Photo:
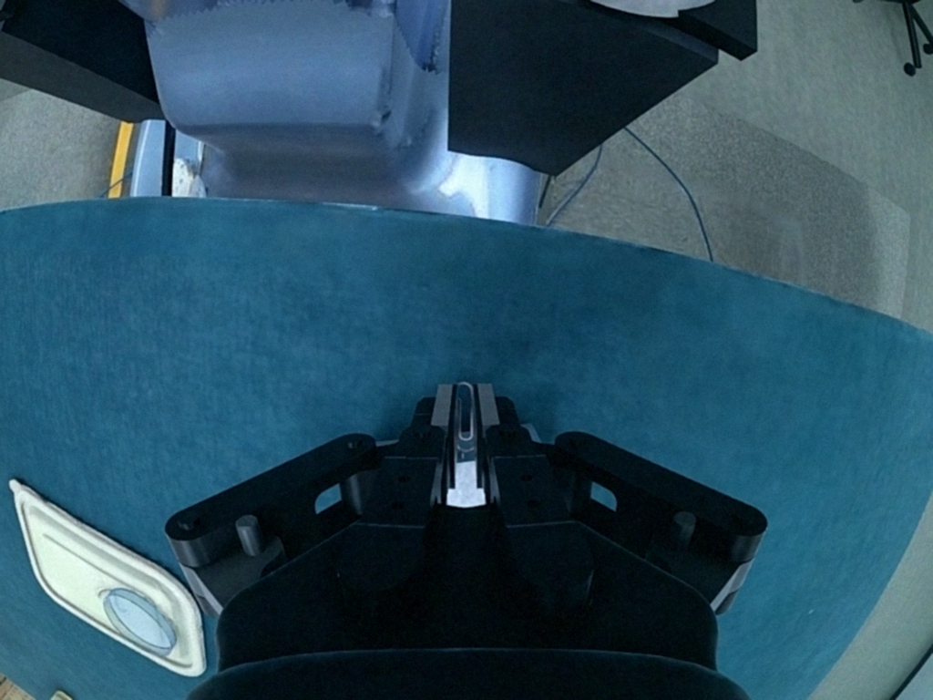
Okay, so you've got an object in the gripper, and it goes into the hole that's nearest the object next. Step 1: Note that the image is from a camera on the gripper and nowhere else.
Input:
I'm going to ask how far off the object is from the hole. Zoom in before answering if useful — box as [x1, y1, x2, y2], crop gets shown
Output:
[420, 370, 550, 500]
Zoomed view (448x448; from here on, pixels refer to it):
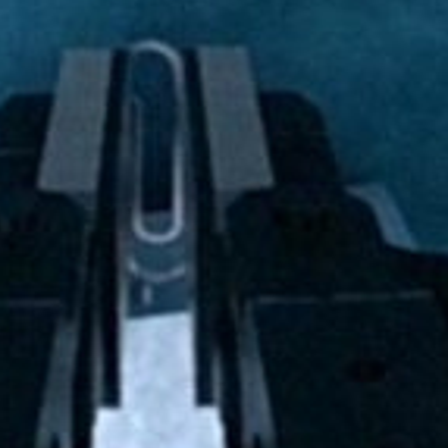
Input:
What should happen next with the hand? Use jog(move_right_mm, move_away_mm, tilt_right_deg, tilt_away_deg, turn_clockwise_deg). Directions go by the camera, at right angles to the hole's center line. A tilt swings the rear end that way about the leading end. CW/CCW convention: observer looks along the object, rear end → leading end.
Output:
jog(-7.6, 2.2, -6, -1, -10)
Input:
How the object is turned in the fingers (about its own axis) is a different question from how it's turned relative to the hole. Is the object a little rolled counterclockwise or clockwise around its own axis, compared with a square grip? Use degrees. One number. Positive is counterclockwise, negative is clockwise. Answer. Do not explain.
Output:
-7
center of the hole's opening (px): (92, 299)
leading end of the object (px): (157, 281)
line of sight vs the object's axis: 66°
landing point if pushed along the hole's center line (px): (160, 299)
